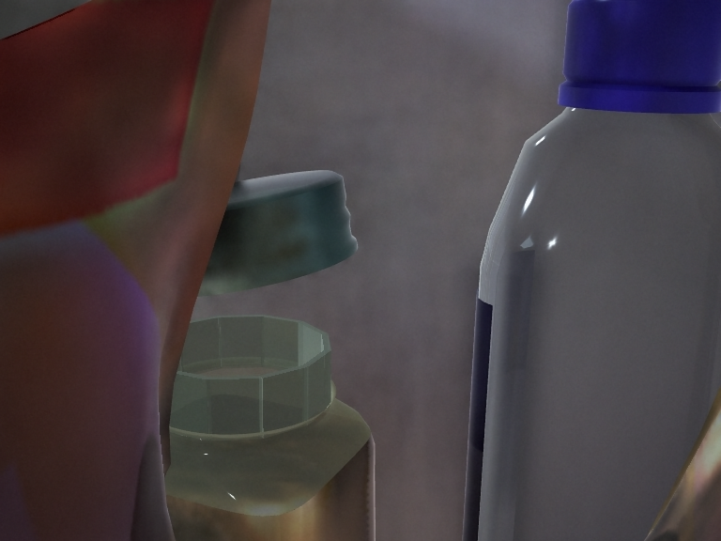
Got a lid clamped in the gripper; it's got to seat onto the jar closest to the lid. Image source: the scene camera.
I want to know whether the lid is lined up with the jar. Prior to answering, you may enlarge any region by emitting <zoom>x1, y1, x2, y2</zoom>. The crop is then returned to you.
<zoom>20, 100, 450, 530</zoom>
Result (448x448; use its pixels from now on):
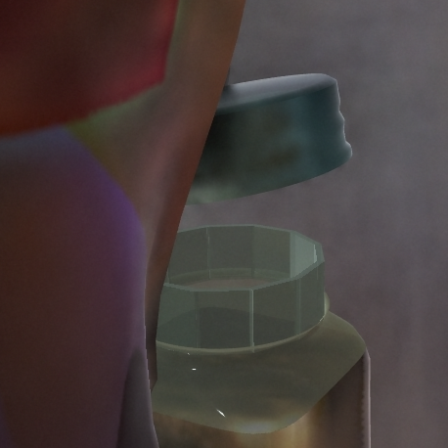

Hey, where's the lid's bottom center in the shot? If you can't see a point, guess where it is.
(242, 174)

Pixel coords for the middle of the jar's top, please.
(227, 254)

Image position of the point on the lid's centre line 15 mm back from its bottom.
(227, 101)

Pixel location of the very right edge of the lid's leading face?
(352, 151)

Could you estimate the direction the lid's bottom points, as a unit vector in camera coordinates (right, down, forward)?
[0.17, 0.96, 0.22]

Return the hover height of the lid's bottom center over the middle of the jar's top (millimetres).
15 mm

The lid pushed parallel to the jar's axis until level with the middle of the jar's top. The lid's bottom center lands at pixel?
(244, 243)

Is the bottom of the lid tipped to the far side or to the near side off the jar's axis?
near side

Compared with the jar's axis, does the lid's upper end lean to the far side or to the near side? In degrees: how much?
far side, 4°

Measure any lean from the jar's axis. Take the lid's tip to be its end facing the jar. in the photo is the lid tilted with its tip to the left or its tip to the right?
right

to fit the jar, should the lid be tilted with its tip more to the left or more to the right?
left

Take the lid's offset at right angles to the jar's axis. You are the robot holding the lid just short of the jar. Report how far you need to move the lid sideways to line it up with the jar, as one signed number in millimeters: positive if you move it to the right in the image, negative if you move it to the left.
-3 mm

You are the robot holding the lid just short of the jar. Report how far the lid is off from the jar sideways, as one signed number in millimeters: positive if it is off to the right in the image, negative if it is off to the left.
+3 mm

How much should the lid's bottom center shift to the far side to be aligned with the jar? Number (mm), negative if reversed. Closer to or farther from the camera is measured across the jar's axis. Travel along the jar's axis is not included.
-6

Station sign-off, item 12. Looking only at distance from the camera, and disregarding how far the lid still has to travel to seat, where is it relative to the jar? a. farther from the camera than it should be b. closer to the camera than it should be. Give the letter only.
a
